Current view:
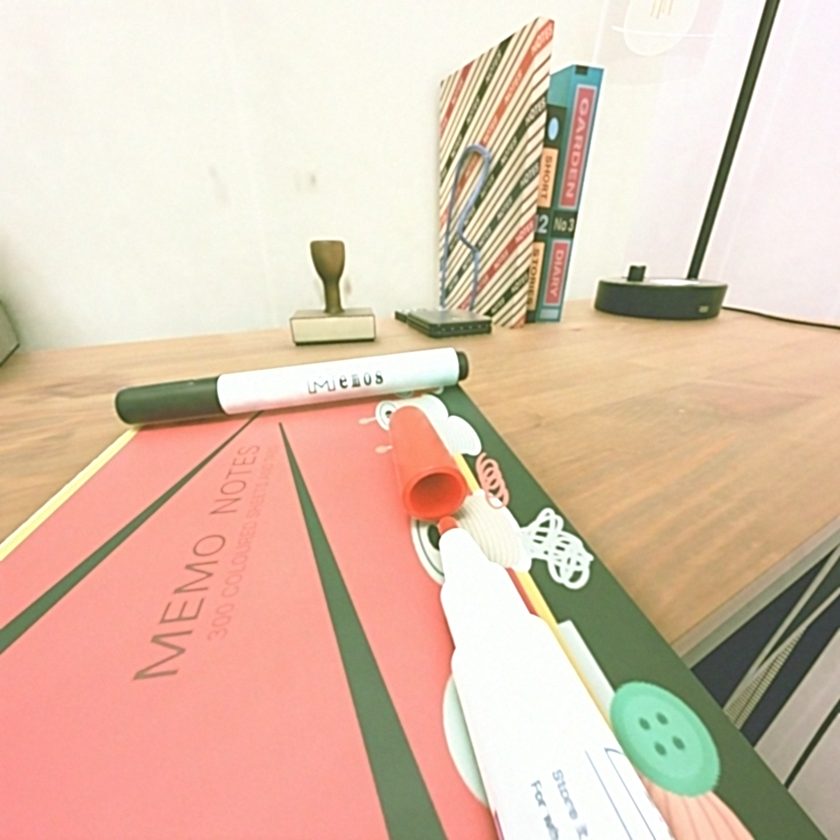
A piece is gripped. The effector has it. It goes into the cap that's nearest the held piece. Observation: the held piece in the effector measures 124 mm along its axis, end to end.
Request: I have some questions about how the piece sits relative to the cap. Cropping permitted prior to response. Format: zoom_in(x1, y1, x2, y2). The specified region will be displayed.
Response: zoom_in(310, 420, 530, 640)
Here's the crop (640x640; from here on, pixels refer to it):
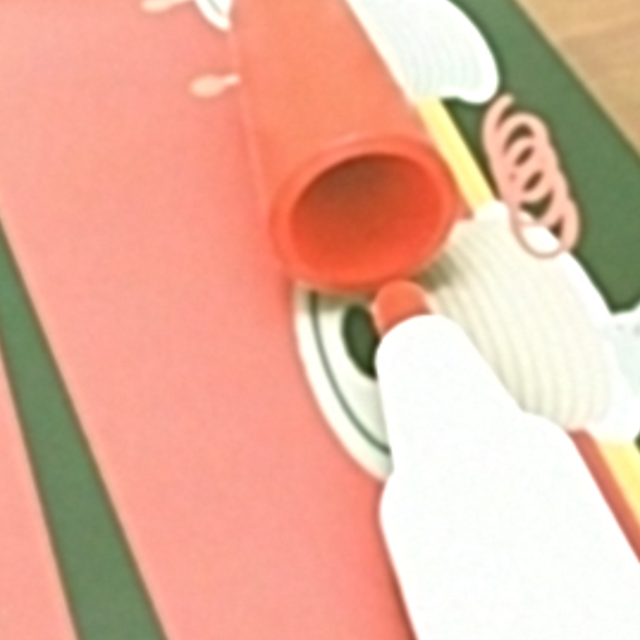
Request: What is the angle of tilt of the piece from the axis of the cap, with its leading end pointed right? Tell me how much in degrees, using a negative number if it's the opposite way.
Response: -1
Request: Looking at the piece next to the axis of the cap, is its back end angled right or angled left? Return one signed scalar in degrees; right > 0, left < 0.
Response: +1
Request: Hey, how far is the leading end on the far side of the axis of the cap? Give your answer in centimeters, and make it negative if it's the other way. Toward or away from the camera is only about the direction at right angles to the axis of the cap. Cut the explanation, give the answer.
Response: +0.38
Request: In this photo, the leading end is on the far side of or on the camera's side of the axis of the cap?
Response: far side
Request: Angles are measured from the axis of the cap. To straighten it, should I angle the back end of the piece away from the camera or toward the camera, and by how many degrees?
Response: Away from the camera, 3 degrees
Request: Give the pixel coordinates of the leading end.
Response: (397, 298)
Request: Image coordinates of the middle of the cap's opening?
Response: (366, 218)
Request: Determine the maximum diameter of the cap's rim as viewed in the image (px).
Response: 160 px
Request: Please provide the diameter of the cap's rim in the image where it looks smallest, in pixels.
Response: 123 px
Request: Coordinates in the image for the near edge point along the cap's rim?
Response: (343, 158)
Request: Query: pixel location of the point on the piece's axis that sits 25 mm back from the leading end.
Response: (526, 601)
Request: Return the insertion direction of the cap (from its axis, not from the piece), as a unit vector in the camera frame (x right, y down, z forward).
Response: [-0.20, -0.45, 0.87]
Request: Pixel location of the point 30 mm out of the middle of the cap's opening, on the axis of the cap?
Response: (505, 580)
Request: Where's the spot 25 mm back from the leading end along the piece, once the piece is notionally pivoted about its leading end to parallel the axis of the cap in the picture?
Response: (521, 621)
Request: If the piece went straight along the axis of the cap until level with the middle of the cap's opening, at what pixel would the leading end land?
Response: (379, 253)
